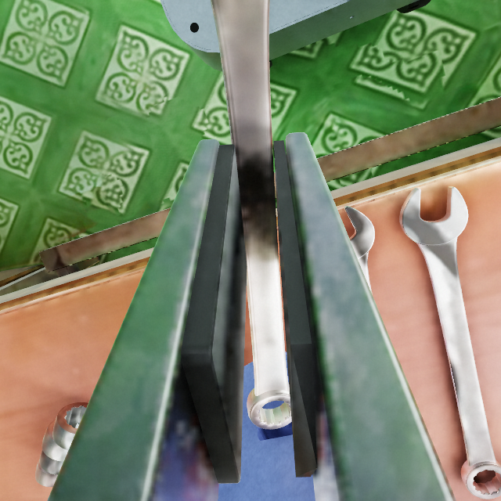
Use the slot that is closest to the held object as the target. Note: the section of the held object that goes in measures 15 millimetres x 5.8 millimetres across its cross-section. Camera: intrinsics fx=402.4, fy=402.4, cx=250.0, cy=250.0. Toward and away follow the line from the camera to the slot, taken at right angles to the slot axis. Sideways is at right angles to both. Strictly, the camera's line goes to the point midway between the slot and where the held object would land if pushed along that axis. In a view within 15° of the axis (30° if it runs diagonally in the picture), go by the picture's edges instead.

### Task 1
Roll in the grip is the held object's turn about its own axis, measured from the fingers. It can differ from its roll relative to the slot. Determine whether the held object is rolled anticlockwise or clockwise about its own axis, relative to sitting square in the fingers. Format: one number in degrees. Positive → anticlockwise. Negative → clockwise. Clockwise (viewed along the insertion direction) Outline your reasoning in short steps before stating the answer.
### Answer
Across its leading end, its midline runs from (259, 425) to (289, 419)
Square in the fingers, that would run from (259, 423) to (289, 422)
So it's rolled about 10° anticlockwise
Answer: 10
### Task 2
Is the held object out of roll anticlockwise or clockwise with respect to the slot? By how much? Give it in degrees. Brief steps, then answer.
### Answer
Across its leading end, its midline runs from (259, 425) to (289, 419)
Matched to the slot, that would run from (259, 423) to (289, 421)
So it's rolled about 9° anticlockwise
Answer: 9° anticlockwise
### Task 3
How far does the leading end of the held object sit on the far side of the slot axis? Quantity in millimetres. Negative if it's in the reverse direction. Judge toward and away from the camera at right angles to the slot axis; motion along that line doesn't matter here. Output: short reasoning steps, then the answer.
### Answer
Leading end at (274, 422), slot at (281, 427)
Gap along the axis ≈ 9.3 mm
Pushed straight in, it lands at (282, 438)
Its miss has a component of 11.3 px nearer to the camera
Scale that way ≈ 2.92 px/mm
Offset = 11.3 / 2.92 = 3.9 mm
Answer: -3.9
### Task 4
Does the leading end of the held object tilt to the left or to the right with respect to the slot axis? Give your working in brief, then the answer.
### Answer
Leading end at (274, 422)
50 mm back along its center line: (262, 280)
If it were straight, that would be at (215, 303)
The difference has a component of 52.7 px to the right
At about 4.29 px/mm, that's 52.7 / 4.29 = 12.3 mm
Its rear end leans asin(12.3 / 50) = 14° that way, so its leading end points to the left
Answer: Left
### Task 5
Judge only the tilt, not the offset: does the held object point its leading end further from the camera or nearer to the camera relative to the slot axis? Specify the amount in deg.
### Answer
2° nearer
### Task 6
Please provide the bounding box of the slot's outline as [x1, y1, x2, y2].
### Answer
[257, 413, 306, 441]
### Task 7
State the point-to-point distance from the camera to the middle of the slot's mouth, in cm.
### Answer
14.0 cm
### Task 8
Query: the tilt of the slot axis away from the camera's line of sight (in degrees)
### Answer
34
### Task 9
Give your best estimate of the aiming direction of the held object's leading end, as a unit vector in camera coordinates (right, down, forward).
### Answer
[0.09, 0.88, 0.47]
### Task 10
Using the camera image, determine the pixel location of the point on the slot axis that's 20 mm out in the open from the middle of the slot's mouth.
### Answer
(262, 389)
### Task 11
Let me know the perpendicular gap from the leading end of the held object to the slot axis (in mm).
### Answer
4.0
